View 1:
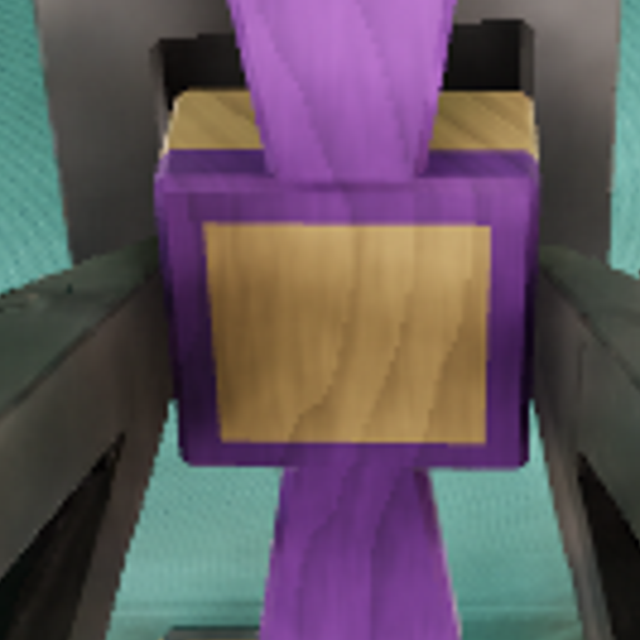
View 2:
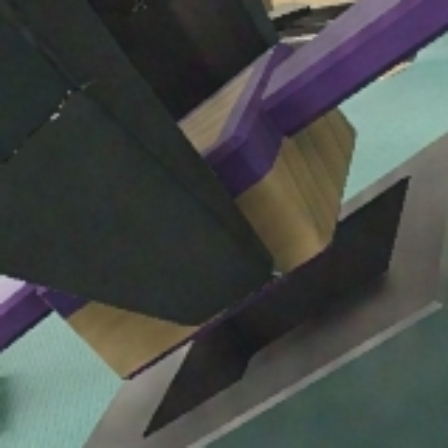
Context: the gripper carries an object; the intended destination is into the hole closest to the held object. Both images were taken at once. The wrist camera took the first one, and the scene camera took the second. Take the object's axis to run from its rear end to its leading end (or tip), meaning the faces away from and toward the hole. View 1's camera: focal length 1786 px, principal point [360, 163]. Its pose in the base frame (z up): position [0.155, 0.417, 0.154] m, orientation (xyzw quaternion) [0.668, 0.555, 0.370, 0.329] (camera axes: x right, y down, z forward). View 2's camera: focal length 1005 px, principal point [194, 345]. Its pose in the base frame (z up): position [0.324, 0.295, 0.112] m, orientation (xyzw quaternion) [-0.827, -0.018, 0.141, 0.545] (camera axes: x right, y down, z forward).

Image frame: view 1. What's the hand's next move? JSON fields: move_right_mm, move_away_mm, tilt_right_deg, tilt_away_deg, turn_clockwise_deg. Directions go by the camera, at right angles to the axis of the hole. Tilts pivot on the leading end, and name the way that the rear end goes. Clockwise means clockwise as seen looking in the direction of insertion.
{"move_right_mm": -0.4, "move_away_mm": -0.1, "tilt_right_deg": 5, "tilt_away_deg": -1, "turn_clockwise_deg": -1}
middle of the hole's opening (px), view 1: [349, 191]
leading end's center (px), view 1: [357, 232]
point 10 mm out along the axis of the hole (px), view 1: [353, 250]
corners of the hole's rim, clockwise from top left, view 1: [148, 38], [535, 18], [529, 327], [182, 346]
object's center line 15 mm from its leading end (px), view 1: [349, 332]
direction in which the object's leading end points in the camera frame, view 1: [0.04, -0.54, 0.84]
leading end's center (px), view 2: [247, 256]
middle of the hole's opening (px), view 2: [281, 301]
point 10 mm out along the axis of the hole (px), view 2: [230, 239]
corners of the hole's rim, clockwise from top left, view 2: [211, 307], [411, 172], [382, 292], [138, 442]
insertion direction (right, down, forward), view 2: [0.64, 0.74, 0.23]
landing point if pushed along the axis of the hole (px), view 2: [282, 299]
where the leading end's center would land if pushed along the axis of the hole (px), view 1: [354, 191]

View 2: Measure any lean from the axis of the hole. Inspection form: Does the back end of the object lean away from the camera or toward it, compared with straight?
The back end leans 5° toward the camera.
